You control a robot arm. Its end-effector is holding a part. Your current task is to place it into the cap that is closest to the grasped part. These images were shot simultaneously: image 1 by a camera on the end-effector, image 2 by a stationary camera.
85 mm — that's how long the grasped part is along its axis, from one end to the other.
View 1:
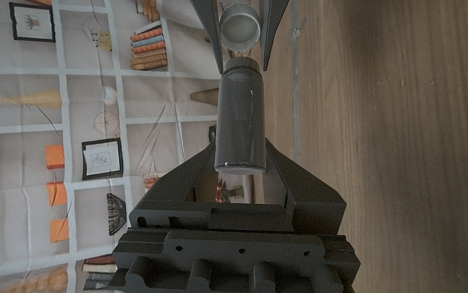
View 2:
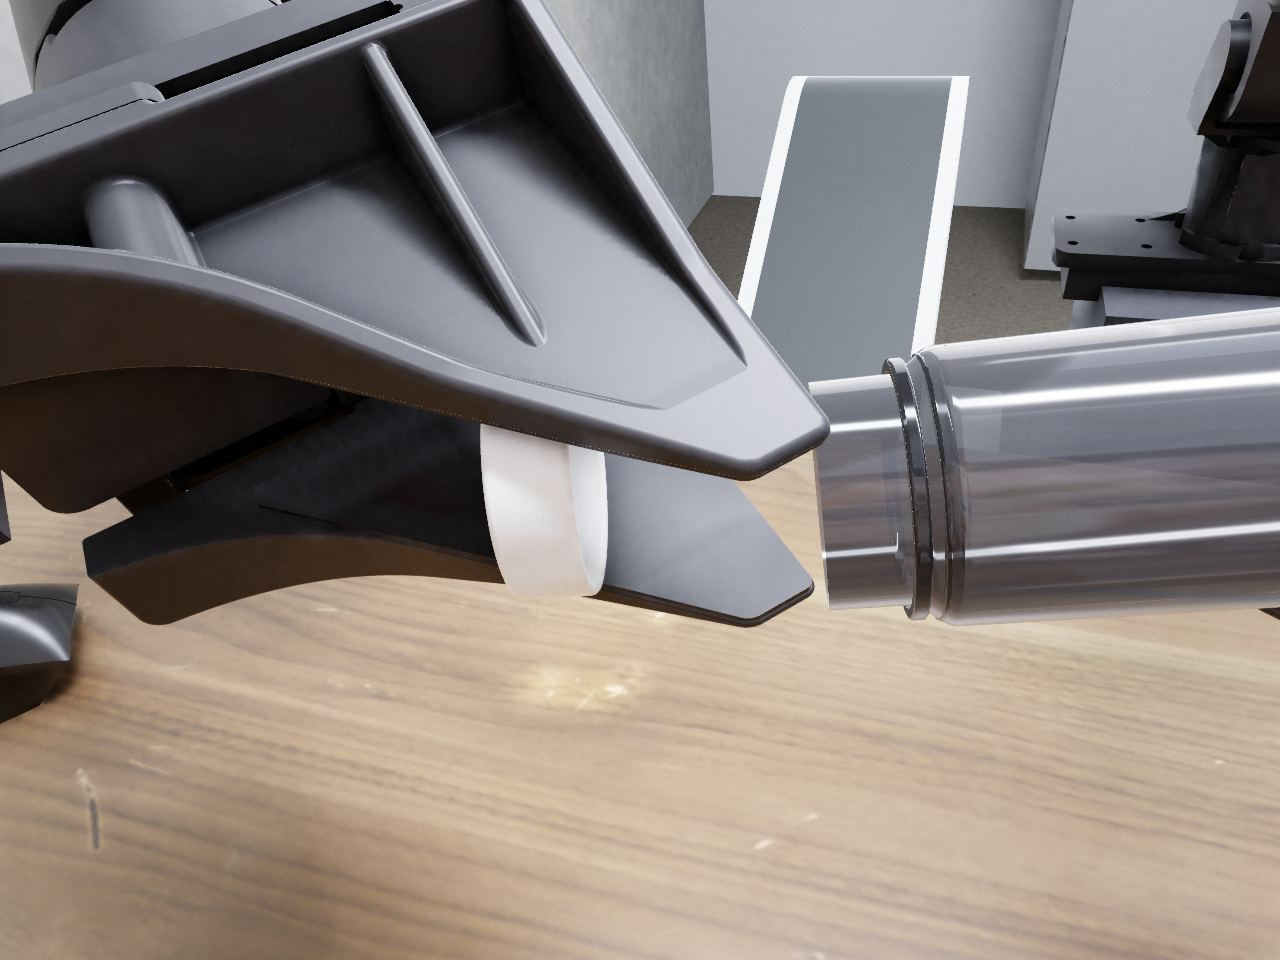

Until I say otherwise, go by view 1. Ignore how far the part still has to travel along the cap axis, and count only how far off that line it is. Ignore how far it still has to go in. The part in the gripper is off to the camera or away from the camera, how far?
Away from the camera, 8 mm.
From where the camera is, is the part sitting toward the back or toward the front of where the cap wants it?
back
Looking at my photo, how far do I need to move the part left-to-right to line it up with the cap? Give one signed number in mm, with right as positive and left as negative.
+1 mm
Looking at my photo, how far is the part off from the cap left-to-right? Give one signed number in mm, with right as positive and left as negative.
-1 mm
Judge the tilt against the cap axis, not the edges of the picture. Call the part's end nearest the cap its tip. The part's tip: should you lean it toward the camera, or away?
away
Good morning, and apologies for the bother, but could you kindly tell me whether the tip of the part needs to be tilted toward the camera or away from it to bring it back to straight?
Away
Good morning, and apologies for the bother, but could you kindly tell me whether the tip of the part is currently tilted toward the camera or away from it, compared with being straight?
Toward
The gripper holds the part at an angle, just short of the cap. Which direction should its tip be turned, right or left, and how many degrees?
Left, 4 degrees
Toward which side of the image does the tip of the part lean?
Right
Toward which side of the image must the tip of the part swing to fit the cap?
Left
